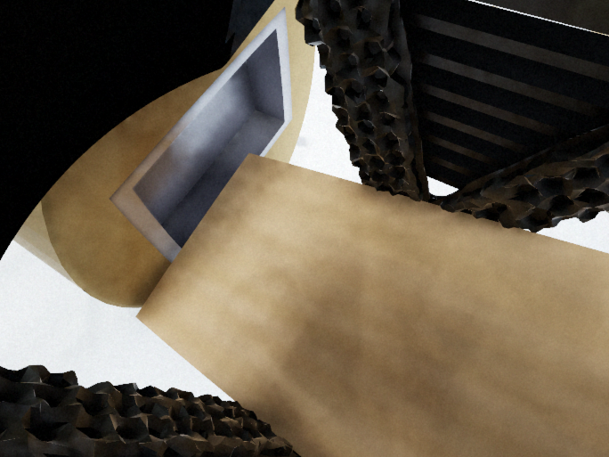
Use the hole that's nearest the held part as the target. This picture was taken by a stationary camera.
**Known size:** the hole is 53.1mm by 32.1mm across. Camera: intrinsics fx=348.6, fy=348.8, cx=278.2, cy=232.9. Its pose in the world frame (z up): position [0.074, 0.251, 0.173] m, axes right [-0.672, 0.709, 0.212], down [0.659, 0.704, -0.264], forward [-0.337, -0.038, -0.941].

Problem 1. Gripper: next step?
Tilt the held part's back end 4° down in the image and 16° away from the camera, pivoting on its leading end. Turn it 6° clockwise, as seen from its back end. Move the held part 26 mm up in the image and 14 mm towards the camera. Then push it straight in.
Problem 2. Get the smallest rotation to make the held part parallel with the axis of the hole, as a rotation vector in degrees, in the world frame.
[-16, -4, 2]
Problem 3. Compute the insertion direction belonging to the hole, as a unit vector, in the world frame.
[0.18, -0.92, -0.34]
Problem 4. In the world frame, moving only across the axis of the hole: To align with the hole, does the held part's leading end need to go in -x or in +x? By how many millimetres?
-x, 18 mm
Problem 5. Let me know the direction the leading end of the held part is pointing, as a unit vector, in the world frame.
[0.12, -0.80, -0.59]
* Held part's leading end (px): (223, 252)
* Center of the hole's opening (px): (227, 146)
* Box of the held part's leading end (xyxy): [133, 151, 286, 342]
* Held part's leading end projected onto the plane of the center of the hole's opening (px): (206, 243)
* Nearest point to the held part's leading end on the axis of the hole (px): (247, 156)
